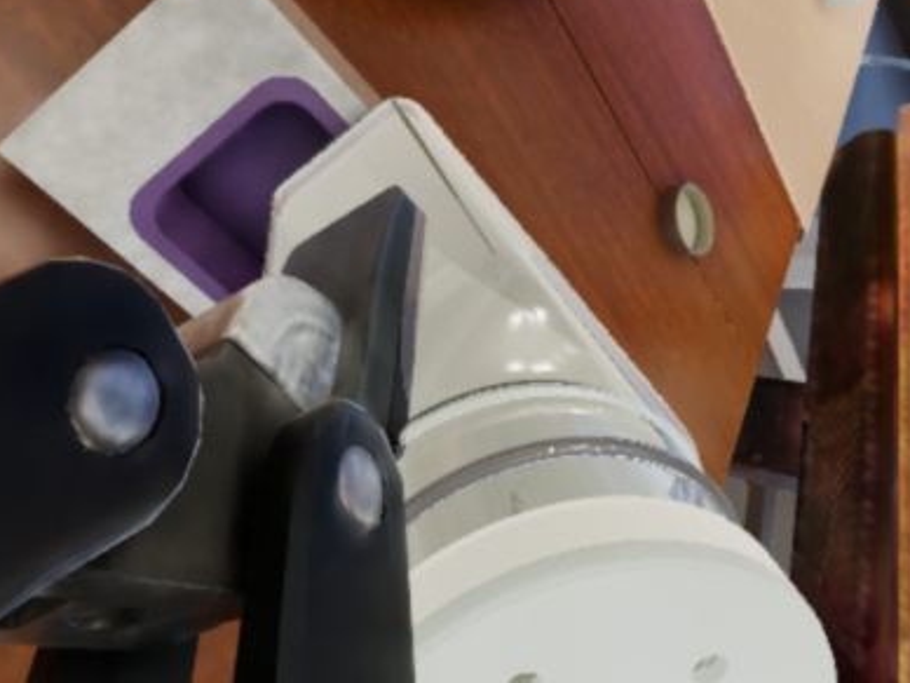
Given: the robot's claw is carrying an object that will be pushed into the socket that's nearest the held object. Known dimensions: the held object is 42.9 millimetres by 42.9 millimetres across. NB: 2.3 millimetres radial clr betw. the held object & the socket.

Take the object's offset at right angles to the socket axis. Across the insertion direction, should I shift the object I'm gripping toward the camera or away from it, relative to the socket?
I should shift it away from the camera.
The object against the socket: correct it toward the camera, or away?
away
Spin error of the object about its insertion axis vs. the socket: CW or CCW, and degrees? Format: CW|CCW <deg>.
CW 2
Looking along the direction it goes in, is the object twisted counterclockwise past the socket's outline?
No.
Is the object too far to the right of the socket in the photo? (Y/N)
Y
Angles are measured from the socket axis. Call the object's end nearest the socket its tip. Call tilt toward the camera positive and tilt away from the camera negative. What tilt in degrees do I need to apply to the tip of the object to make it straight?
+2°
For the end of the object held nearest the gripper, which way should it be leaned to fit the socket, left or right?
left
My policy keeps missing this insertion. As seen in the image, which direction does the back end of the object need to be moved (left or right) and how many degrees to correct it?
Left, 3 degrees
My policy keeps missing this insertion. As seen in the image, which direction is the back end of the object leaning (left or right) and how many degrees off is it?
Right, 3 degrees
